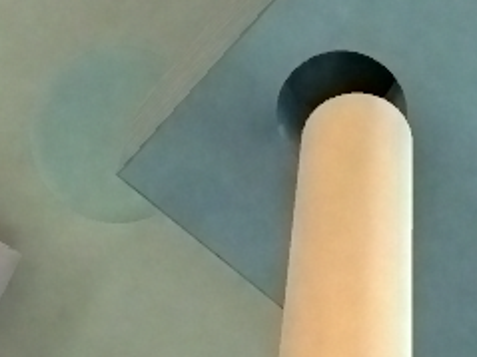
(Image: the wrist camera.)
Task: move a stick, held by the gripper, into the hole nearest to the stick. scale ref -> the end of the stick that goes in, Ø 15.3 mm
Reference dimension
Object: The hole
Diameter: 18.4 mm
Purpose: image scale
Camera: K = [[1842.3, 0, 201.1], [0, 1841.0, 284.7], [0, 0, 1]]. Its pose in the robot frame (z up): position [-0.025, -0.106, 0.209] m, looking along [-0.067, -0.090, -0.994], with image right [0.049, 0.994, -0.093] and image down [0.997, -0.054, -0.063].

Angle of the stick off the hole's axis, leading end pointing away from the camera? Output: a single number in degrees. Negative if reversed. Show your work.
Leading end at (356, 140)
30 mm back along its center line: (352, 260)
If it were straight, that would be at (360, 222)
The difference has a component of 39.8 px further from the camera
At about 7.54 px/mm, that's 39.8 / 7.54 = 5.3 mm
Its rear end leans asin(5.3 / 30) = 10° that way, so its leading end points nearer to the camera
So: -10
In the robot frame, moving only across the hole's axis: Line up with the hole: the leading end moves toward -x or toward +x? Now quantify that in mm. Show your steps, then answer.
Move to the right ≈ -2.0 mm, along [0.01, 1.00, -0.01]
Move further from the camera ≈ -1.5 mm, along [0.89, -0.02, -0.46]
x: -2.0 × 0.01 + -1.5 × 0.89 = -1.4 mm
So: 1.4 mm -x
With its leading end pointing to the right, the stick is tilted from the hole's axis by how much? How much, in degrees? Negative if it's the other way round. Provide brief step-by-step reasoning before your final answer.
Leading end at (356, 140)
30 mm back along its center line: (352, 260)
If it were straight, that would be at (360, 222)
The difference has a component of 9.9 px to the left
At about 8.2 px/mm, that's 9.9 / 8.2 = 1.2 mm
Its rear end leans asin(1.2 / 30) = 2° that way, so its leading end points to the right
So: 2
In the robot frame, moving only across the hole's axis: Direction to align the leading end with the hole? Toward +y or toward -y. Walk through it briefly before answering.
Move to the right ≈ -2.0 mm, along [0.01, 1.00, -0.01]
Move further from the camera ≈ -1.5 mm, along [0.89, -0.02, -0.46]
y: -2.0 × 1.0 + -1.5 × -0.02 = -2.0 mm
So: -y
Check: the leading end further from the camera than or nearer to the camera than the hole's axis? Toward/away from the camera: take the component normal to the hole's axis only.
Further
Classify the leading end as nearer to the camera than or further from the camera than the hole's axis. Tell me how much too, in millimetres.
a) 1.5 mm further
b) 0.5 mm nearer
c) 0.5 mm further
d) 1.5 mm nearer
a
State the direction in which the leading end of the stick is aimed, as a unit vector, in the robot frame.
[-0.61, 0.04, -0.79]
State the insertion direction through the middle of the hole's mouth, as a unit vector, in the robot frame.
[-0.46, 0.00, -0.89]
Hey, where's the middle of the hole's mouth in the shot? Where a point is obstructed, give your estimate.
(341, 113)
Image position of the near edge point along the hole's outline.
(338, 50)
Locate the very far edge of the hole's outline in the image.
(343, 175)
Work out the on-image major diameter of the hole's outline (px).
131
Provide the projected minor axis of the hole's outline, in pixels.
124
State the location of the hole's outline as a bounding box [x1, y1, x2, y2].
[275, 50, 407, 174]
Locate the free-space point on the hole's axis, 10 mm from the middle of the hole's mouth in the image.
(342, 137)
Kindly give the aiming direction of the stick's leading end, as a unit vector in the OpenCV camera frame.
[0.09, -0.56, 0.82]
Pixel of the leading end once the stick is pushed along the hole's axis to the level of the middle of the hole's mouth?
(355, 122)
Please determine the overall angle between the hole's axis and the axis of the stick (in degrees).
10
